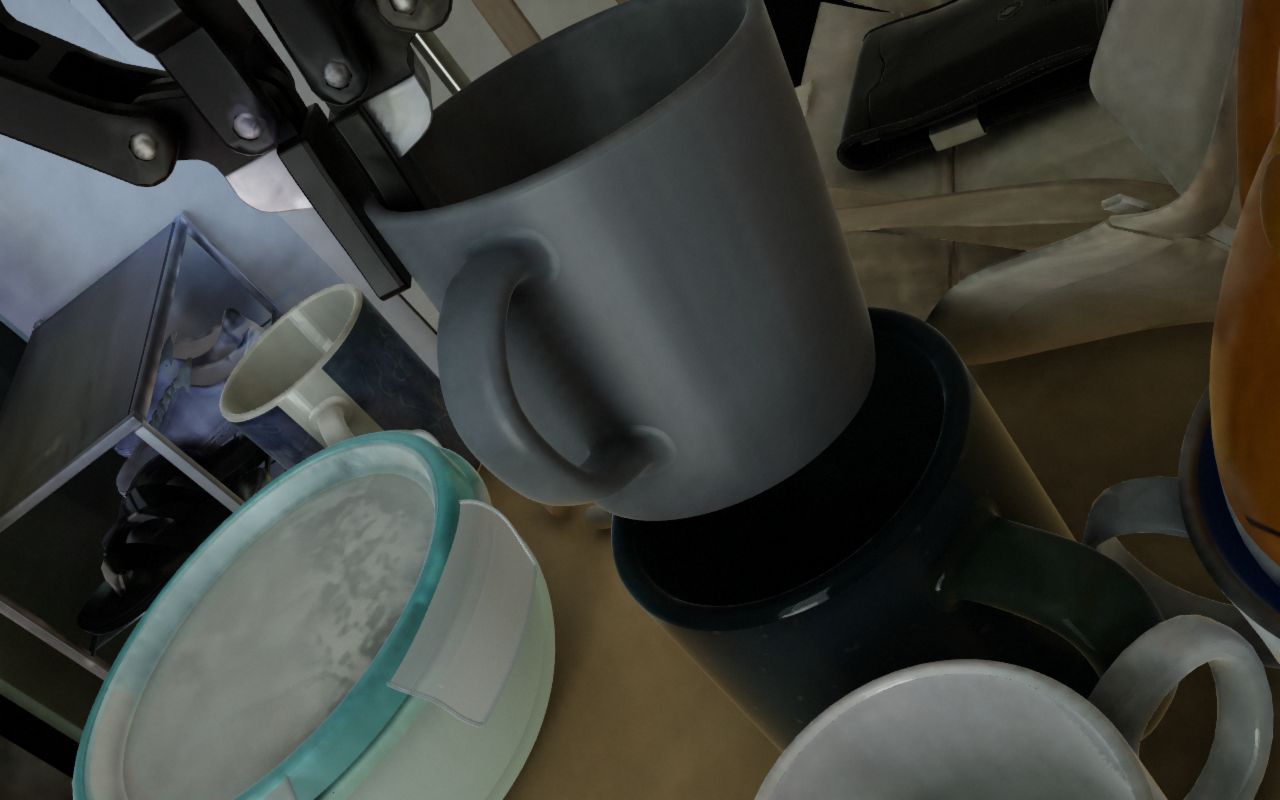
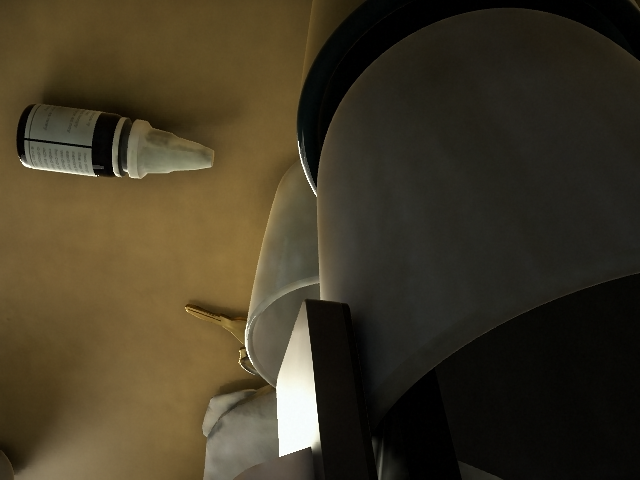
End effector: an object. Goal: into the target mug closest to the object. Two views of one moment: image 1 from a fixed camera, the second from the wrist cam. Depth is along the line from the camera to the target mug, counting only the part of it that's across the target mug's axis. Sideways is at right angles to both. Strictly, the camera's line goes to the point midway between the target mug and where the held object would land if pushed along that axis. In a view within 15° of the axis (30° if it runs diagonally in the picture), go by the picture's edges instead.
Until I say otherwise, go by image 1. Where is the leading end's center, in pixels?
[722, 408]

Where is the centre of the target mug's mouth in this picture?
[773, 450]

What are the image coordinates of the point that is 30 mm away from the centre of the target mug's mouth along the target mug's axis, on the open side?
[707, 366]

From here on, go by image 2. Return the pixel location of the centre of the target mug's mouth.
[477, 142]

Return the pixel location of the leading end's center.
[475, 157]

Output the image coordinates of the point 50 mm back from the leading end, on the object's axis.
[547, 304]

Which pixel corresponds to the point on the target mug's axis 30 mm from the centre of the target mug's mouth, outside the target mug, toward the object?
[490, 216]

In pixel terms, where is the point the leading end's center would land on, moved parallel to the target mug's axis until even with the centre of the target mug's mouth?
[469, 123]

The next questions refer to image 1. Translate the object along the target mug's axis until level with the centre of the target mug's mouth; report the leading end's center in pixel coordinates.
[754, 448]

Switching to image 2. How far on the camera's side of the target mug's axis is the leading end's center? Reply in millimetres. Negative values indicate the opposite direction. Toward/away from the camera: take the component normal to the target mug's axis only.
6.2

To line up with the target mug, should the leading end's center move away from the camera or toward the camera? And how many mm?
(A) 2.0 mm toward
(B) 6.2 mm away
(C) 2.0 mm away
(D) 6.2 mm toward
B

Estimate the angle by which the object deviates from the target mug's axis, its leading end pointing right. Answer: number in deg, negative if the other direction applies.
-9

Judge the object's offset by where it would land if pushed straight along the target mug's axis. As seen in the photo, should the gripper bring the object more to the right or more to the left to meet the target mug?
It should bring it more to the right.

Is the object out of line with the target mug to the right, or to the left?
left

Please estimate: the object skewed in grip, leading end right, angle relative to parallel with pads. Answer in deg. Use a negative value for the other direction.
-1

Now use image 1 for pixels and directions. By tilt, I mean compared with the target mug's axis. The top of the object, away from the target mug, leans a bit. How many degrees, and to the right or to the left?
9° to the right

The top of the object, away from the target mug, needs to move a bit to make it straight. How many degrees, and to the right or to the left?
9° to the left
